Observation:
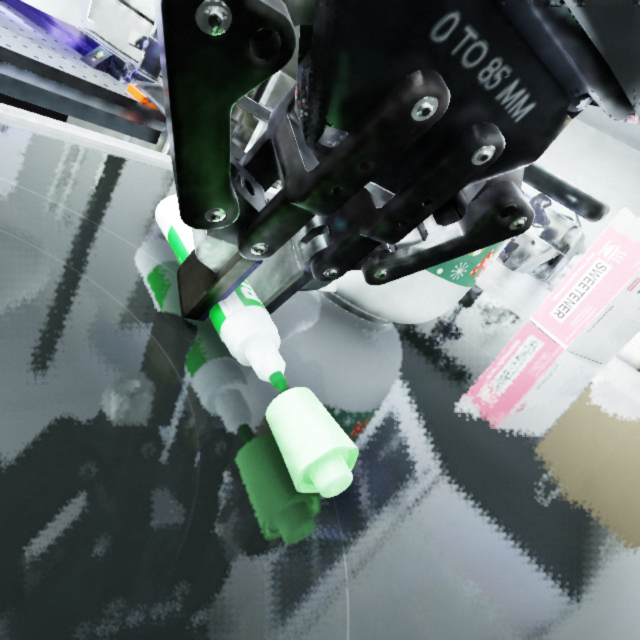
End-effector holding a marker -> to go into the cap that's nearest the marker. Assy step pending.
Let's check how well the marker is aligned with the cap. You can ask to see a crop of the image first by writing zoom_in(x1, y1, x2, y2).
zoom_in(210, 290, 350, 430)
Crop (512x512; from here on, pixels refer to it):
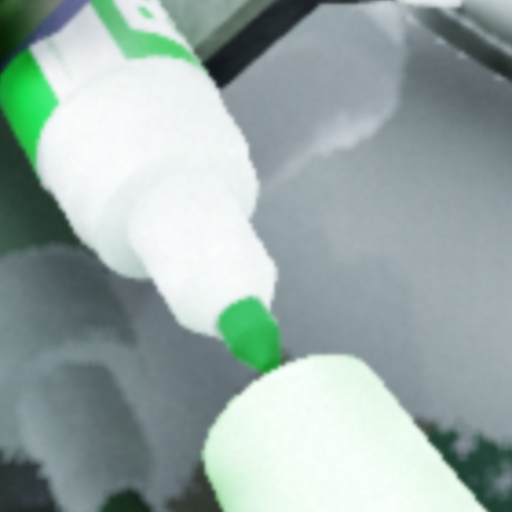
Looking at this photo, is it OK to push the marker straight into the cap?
Yes. It's lined up and straight, so push it straight in.
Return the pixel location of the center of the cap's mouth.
(292, 424)
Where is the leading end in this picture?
(271, 367)
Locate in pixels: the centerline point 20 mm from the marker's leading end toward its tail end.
(174, 207)
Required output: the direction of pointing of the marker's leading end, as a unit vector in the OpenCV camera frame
[0.47, 0.60, -0.64]
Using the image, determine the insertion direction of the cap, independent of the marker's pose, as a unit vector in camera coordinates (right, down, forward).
[0.47, 0.60, -0.65]
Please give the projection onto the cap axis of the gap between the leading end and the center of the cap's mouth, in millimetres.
5
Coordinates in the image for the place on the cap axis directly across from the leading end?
(266, 381)
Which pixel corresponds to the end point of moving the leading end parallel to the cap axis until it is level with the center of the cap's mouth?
(298, 410)
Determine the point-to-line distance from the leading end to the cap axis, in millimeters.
2
